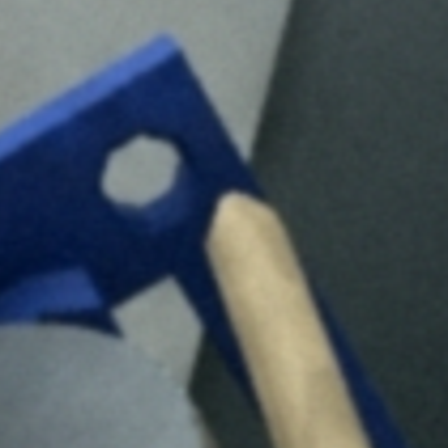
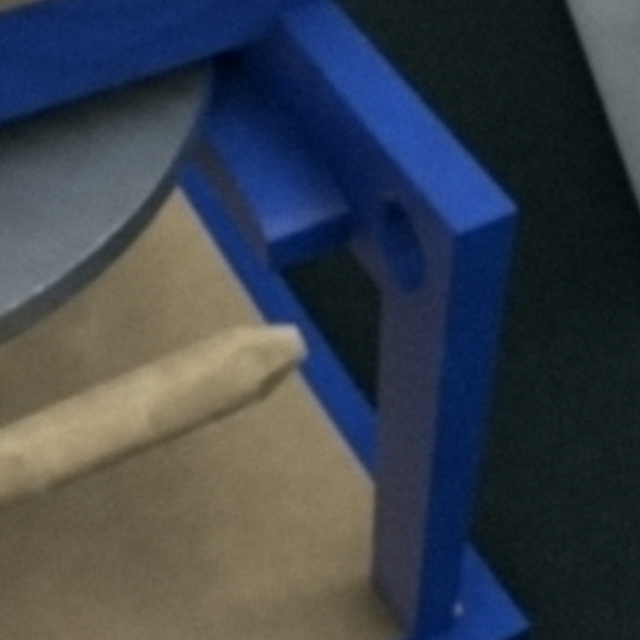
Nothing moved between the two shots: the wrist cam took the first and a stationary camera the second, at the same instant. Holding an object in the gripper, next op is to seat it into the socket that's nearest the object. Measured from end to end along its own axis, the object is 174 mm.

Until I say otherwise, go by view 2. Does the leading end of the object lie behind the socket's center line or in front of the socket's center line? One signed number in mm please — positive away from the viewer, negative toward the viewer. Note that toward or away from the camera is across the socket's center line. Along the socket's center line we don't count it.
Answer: -3.1
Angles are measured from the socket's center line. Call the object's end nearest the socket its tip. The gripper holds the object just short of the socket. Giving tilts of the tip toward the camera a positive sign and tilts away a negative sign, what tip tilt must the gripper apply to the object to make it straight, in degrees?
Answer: -17°
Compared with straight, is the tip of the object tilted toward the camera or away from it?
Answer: The tip is tilted 17° toward the camera.
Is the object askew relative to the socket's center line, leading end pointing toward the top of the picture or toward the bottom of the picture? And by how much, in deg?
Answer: 2° up
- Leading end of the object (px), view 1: (233, 205)
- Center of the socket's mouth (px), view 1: (147, 181)
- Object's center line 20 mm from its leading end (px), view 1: (276, 322)
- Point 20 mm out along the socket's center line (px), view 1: (185, 241)
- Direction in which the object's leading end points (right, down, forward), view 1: [-0.25, -0.69, 0.68]
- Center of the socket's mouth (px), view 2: (399, 242)
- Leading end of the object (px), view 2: (301, 339)
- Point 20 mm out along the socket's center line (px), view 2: (240, 306)
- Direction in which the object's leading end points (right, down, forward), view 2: [0.90, -0.40, 0.19]
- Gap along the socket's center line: 15.9 mm
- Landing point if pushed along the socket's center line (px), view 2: (428, 286)
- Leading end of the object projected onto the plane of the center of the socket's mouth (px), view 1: (200, 159)
